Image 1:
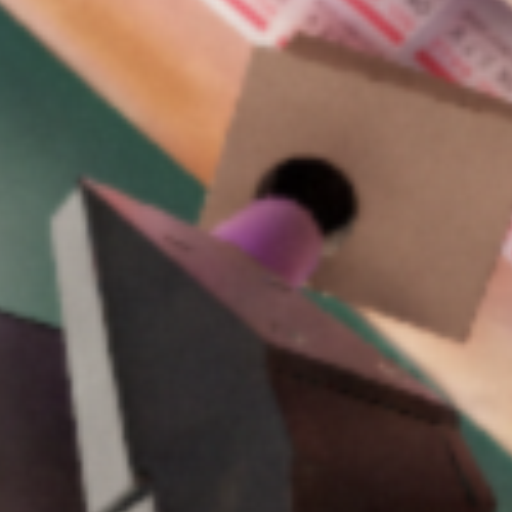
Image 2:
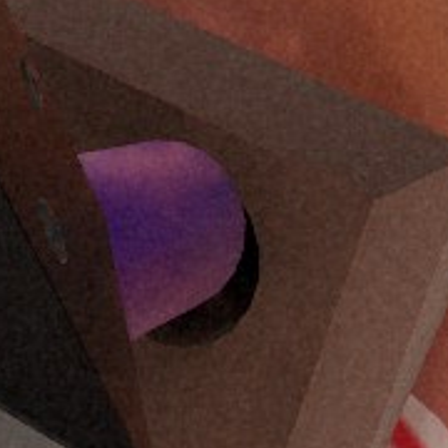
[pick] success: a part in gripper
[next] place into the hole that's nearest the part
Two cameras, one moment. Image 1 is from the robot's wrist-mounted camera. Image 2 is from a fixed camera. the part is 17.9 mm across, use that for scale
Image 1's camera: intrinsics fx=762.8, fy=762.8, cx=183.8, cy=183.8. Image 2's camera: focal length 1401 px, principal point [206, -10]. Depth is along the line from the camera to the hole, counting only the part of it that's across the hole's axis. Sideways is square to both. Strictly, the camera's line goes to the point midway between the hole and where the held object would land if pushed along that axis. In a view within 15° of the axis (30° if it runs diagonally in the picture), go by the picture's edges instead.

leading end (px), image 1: [278, 240]
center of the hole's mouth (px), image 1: [304, 208]
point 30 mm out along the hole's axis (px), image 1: [286, 231]
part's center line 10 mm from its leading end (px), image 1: [263, 253]
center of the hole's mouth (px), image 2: [173, 252]
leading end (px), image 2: [168, 224]
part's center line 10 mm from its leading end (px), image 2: [132, 236]
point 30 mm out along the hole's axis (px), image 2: [18, 317]
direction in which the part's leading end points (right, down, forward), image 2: [0.33, 0.04, 0.94]
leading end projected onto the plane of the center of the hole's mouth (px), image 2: [206, 209]
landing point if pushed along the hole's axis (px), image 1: [284, 233]
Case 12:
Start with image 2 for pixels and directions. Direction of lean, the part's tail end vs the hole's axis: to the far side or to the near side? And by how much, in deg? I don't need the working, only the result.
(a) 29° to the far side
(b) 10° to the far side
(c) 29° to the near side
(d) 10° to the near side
d
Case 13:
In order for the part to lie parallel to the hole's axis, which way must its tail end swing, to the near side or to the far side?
far side
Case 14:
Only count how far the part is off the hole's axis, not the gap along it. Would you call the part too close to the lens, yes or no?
Yes
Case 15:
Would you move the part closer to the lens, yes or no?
No
